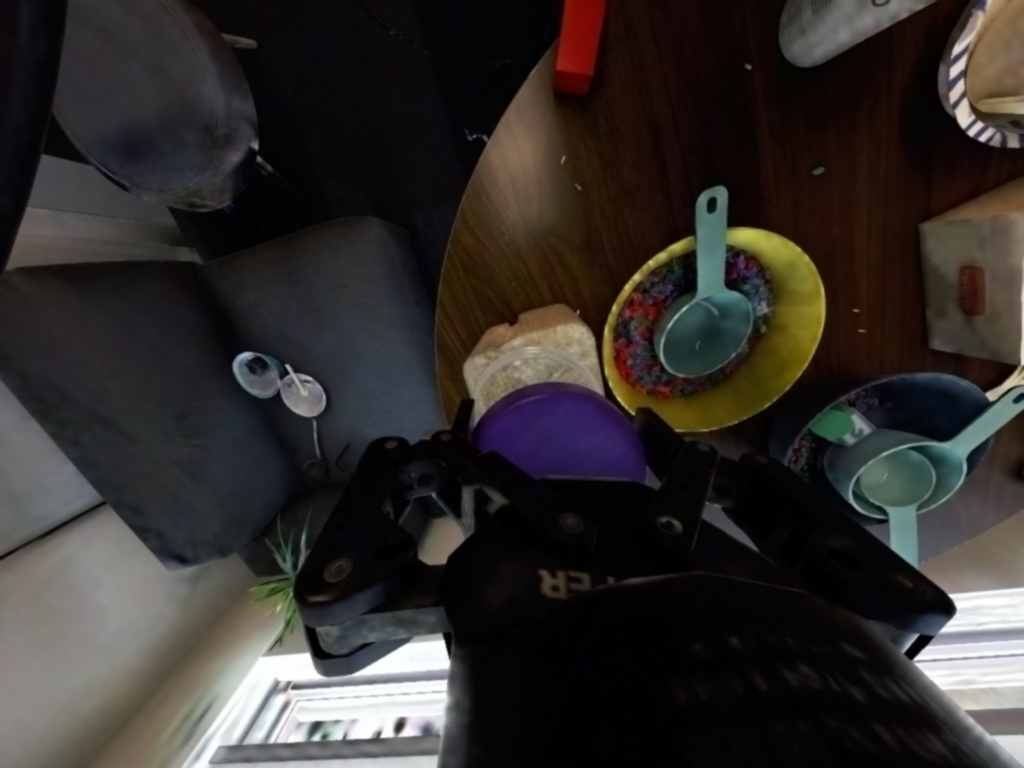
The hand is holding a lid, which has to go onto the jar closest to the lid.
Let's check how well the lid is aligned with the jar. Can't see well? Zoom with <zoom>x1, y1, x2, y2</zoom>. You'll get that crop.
<zoom>360, 250, 690, 580</zoom>
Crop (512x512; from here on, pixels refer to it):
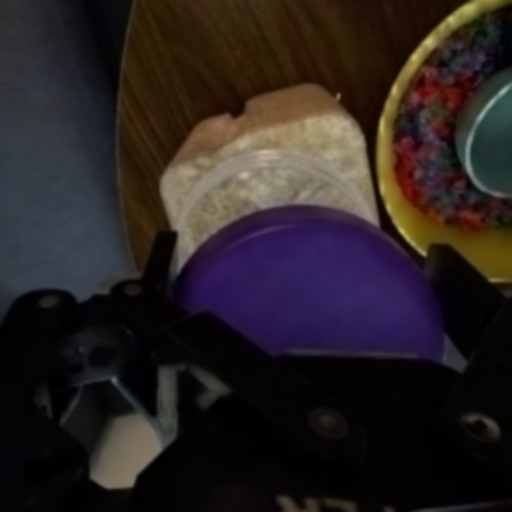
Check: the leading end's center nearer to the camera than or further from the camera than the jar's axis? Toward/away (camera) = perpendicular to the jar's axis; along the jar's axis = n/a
Further
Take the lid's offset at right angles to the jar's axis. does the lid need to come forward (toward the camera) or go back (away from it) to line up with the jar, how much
forward, 9 mm
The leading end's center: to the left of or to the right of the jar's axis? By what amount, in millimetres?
6 mm right
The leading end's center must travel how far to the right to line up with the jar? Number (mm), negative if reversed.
-6
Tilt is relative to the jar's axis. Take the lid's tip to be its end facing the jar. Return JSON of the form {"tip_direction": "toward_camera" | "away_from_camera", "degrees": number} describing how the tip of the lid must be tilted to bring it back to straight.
{"tip_direction": "toward_camera", "degrees": 4}
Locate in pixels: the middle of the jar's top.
(275, 263)
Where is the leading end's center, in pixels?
(296, 334)
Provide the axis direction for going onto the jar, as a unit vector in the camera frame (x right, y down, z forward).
[0.06, -0.36, 0.93]
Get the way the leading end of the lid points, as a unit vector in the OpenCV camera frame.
[-0.02, -0.28, 0.96]
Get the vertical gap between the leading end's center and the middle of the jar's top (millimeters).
36
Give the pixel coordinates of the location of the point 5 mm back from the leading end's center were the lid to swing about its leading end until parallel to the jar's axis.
(297, 343)
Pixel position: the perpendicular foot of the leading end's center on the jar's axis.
(277, 312)
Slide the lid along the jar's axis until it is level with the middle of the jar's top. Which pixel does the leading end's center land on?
(291, 282)
